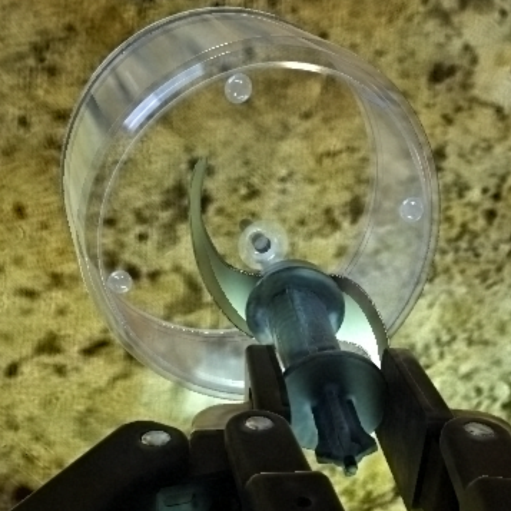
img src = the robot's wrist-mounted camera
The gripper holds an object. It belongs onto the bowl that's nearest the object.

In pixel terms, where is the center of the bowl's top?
[269, 245]

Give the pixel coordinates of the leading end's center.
[290, 298]

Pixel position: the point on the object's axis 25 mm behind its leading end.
[303, 339]

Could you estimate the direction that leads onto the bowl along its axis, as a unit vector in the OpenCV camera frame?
[-0.09, -0.43, 0.90]

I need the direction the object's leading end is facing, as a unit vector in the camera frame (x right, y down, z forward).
[-0.03, -0.54, 0.84]

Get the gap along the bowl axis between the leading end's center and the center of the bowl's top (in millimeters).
6.1

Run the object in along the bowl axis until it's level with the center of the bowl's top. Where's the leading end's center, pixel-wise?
[286, 291]

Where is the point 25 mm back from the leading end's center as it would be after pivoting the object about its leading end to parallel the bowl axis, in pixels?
[310, 328]

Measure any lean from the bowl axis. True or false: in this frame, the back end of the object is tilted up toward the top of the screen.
False

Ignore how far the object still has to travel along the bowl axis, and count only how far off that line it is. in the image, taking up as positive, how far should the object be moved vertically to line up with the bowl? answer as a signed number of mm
+14.5 mm

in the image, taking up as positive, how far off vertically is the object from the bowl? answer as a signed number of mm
-14.5 mm
